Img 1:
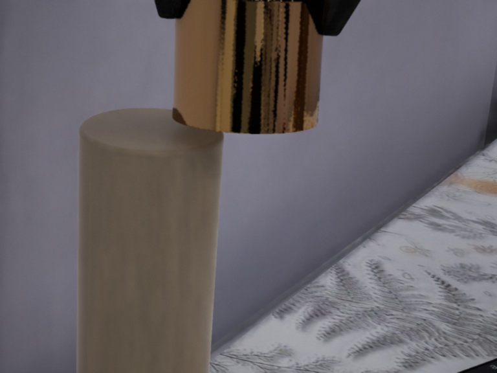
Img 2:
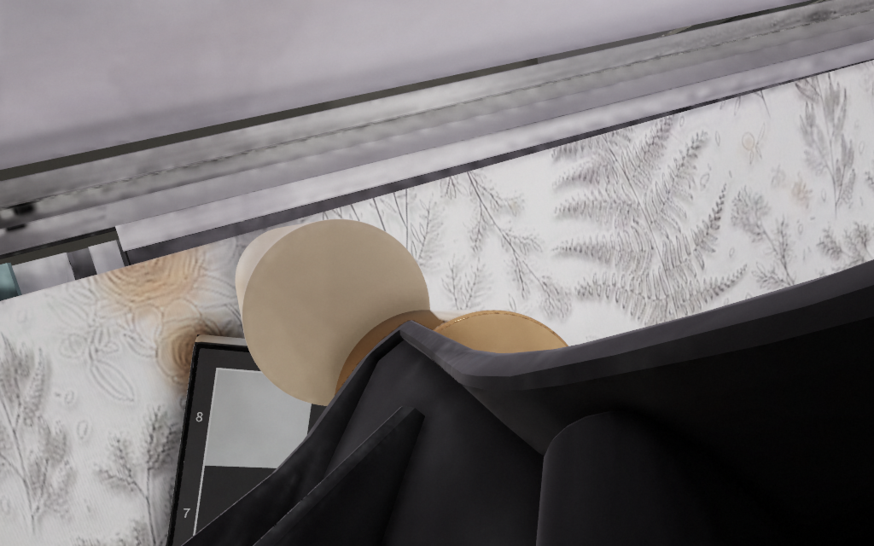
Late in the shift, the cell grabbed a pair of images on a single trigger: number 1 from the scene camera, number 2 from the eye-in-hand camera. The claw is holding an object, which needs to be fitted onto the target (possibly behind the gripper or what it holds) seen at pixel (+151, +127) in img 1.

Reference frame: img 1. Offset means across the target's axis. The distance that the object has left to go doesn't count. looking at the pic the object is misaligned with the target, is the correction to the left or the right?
to the left

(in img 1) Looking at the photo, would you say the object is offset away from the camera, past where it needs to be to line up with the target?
No

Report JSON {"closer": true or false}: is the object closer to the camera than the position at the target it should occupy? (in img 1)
{"closer": true}

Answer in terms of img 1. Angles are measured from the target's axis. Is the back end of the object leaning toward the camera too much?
No

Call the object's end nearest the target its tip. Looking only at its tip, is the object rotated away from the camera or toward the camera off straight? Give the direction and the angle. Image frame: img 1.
Toward the camera, 6.9°

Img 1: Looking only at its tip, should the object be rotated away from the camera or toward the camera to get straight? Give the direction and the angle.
Away from the camera, 6.9°
